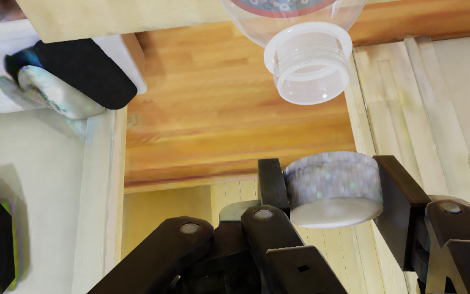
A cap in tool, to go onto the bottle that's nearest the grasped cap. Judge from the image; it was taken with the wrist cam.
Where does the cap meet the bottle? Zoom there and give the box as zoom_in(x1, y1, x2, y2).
zoom_in(210, 20, 460, 270)
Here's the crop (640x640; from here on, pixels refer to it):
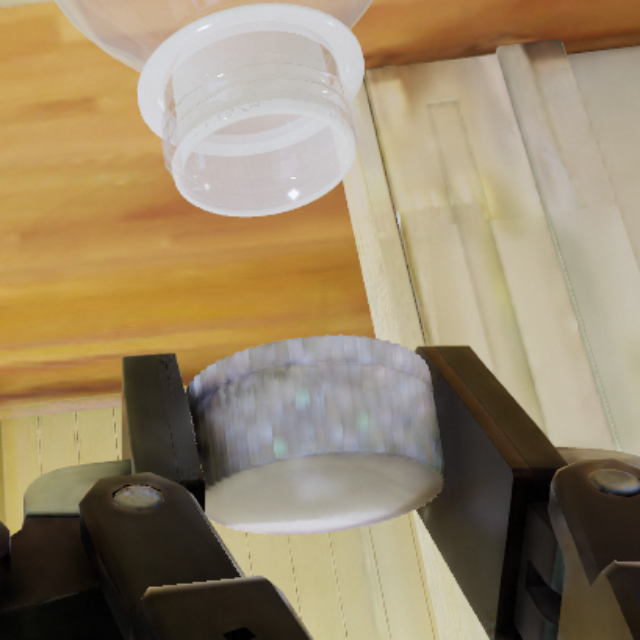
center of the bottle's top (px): [264, 165]
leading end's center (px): [304, 387]
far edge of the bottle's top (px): [272, 215]
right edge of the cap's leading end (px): [429, 371]
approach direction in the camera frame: [-0.06, -0.87, 0.49]
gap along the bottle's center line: 33.2 mm
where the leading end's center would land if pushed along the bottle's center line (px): [268, 171]
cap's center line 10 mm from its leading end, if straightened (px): [317, 460]
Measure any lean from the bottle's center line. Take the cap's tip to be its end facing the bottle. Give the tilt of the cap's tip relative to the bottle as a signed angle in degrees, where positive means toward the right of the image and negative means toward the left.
+2°
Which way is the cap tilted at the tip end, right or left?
Right
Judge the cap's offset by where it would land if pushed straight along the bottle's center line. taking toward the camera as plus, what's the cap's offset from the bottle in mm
-1.6 mm
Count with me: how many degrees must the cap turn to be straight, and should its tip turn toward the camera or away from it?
2 degrees, away from the camera.
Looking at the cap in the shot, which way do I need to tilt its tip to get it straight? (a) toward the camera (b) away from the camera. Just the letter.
b
